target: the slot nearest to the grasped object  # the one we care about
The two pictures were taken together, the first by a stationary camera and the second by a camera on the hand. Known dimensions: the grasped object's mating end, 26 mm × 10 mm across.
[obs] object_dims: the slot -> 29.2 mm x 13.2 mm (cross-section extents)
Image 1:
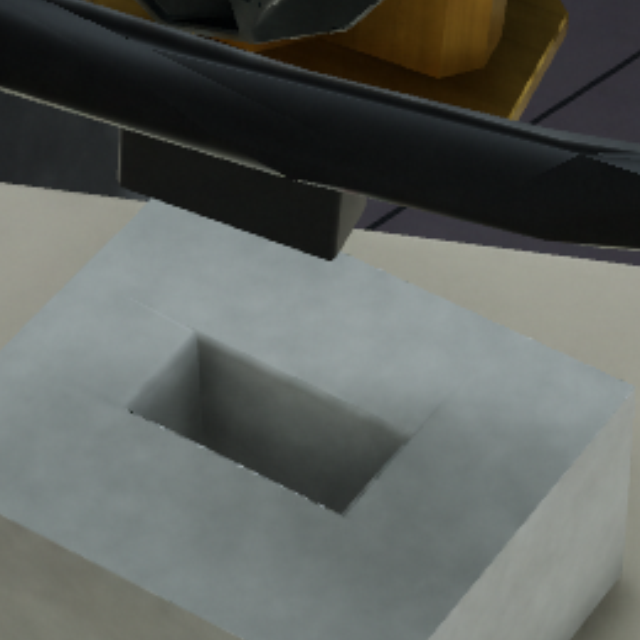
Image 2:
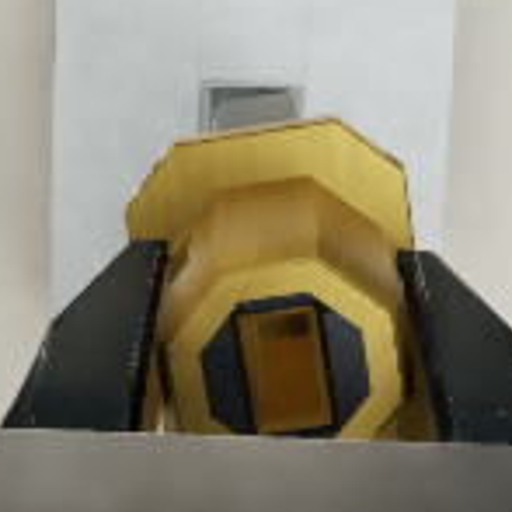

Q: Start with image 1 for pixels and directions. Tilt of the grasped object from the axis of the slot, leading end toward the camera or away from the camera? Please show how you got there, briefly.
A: If it were straight, the grasped object would be seen about 46° from end-on
It's seen about 44° from end-on
Its rear end leans 46 - 44 = 2° toward the camera, so its leading end points away from the camera
Final answer: away
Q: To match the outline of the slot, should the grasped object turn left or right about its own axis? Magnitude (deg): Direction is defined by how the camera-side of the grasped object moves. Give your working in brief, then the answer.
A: Across its leading end, its midline runs from (133, 161) to (350, 238)
Matched to the slot, that would run from (144, 147) to (340, 252)
So it's rolled about 11° right
Final answer: left, 11 deg
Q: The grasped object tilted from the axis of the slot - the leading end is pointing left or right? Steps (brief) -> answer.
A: Leading end at (241, 199)
10 mm back along its center line: (245, 135)
If it were straight, that would be at (237, 132)
The difference has a component of 7.2 px right
At about 9.35 px/mm, that's 7.2 / 9.35 = 0.8 mm
Its rear end leans asin(0.8 / 10) = 5° that way, so its leading end points left
Final answer: left
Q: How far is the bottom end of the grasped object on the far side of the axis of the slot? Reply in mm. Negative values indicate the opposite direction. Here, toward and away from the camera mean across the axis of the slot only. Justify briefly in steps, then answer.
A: Leading end at (241, 199), slot at (267, 421)
Gap along the axis ≈ 31.1 mm
Pushed straight in, it lands at (250, 393)
Its miss has a component of 28.4 px away from the camera
Scale that way ≈ 6.35 px/mm
Offset = 28.4 / 6.35 = 4.5 mm
Final answer: 4.5
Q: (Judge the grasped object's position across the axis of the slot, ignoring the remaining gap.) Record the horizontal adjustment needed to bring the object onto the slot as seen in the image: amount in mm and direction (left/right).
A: 1.8 mm right
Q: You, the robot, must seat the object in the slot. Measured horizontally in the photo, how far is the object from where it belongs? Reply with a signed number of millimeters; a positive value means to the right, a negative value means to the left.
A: -1.8 mm
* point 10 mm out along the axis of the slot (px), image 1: (264, 361)
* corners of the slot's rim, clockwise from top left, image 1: (195, 333), (409, 435), (342, 513), (125, 407)
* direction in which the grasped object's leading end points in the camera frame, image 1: [-0.08, 0.64, 0.77]
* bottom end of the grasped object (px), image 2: (271, 199)
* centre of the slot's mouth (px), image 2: (248, 189)
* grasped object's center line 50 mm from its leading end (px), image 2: (283, 344)
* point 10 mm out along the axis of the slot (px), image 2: (248, 201)
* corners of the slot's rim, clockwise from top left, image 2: (201, 82), (302, 85), (294, 293), (196, 290)
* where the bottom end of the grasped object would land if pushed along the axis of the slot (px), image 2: (267, 161)
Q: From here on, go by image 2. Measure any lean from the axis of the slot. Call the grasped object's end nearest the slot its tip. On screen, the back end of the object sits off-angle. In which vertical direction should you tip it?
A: Up
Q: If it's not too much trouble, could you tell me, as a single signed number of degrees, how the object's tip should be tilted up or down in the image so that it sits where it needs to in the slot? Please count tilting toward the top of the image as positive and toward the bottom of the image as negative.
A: -5°
